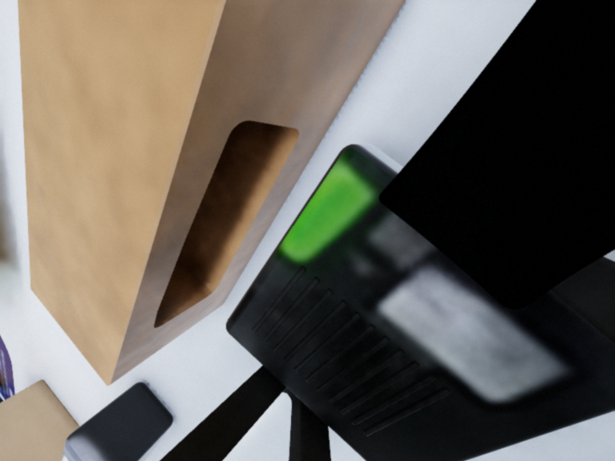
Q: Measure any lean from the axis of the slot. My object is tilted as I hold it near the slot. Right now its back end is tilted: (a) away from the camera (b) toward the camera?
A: a
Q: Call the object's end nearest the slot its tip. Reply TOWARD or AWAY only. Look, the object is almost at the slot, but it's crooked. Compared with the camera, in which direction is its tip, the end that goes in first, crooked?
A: TOWARD
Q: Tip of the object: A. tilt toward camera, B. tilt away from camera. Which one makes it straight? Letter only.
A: B
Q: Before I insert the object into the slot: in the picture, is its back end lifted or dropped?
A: Lifted
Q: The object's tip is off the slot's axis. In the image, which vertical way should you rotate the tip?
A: Up
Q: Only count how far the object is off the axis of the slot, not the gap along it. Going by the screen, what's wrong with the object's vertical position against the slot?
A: It's high
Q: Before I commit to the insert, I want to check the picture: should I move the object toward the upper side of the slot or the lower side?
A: Move it toward the lower side in the picture.
